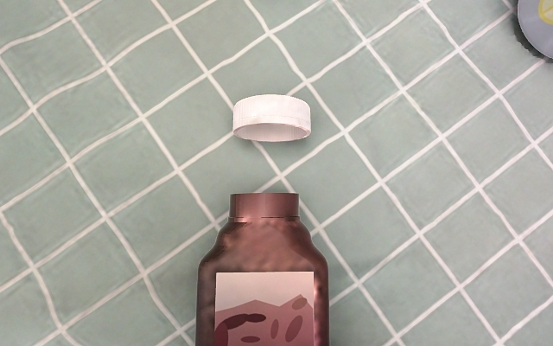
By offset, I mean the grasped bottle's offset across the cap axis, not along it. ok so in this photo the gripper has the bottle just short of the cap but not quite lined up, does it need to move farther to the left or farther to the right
farther to the right
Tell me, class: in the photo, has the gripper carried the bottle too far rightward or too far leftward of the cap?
It has carried it too far leftward.
